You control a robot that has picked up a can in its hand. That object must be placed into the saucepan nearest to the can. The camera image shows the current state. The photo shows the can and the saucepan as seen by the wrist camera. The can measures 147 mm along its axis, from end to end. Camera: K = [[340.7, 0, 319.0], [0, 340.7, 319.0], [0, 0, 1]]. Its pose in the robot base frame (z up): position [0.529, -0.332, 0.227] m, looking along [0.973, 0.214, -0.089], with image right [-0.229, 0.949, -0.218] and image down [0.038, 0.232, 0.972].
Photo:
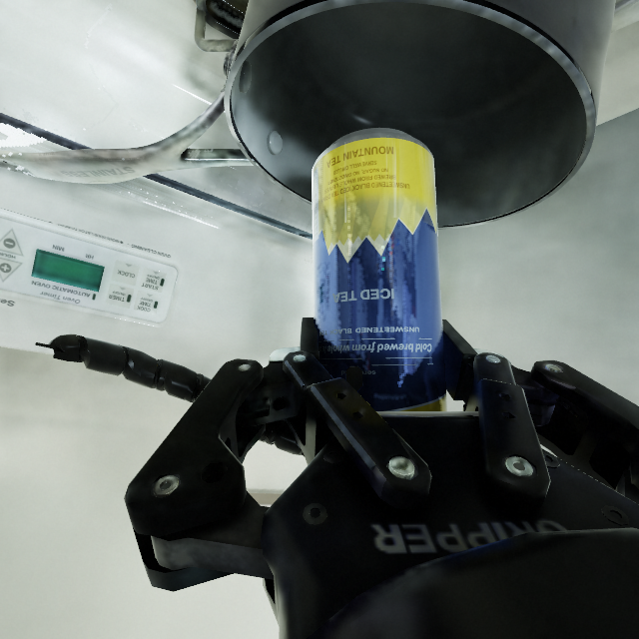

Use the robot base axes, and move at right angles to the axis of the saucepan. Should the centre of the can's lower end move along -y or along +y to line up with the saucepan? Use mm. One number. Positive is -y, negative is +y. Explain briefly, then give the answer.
Move right ≈ 9.3 mm, along [-0.29, 0.96, 0.00]
Move to the far side ≈ 8.0 mm, along [0.96, 0.29, 0.00]
y: 9.3 × 0.96 + 8.0 × 0.29 = 11.2 mm
Final answer: -11.2

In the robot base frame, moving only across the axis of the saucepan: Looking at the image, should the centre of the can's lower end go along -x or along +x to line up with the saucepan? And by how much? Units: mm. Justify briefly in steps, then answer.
Move right ≈ 9.3 mm, along [-0.29, 0.96, 0.00]
Move to the far side ≈ 8.0 mm, along [0.96, 0.29, 0.00]
x: 9.3 × -0.29 + 8.0 × 0.96 = 5.0 mm
Final answer: 5.0 mm +x

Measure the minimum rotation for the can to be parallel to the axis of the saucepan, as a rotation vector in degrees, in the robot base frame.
[13, 4, 0]

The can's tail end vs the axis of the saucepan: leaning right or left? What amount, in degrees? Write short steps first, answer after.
Leading end at [370, 159]
50 mm back along its center line: [374, 259]
If it were straight, that would be at [349, 257]
The difference has a component of 24.9 px right
At about 2.14 px/mm, that's 24.9 / 2.14 = 11.6 mm
Its tail end leans asin(11.6 / 50) = 13° that way, so its leading end points left
Final answer: 13° right

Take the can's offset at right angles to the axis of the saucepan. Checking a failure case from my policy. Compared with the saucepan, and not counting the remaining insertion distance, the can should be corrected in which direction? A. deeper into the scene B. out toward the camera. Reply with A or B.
A

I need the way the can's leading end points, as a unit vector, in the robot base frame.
[0.08, -0.22, -0.97]

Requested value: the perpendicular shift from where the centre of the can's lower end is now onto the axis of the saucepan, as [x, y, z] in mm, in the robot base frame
[5.0, 11.2, 0.0]

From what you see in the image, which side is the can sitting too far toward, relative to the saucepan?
The left

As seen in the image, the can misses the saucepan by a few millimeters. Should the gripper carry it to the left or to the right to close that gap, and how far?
To the right, 9.3 mm
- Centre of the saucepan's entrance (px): [389, 161]
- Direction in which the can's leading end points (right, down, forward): [-0.01, -0.99, 0.11]
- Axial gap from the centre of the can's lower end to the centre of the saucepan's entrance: 5.4 mm
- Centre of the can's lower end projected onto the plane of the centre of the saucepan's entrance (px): [373, 148]
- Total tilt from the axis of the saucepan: 13°
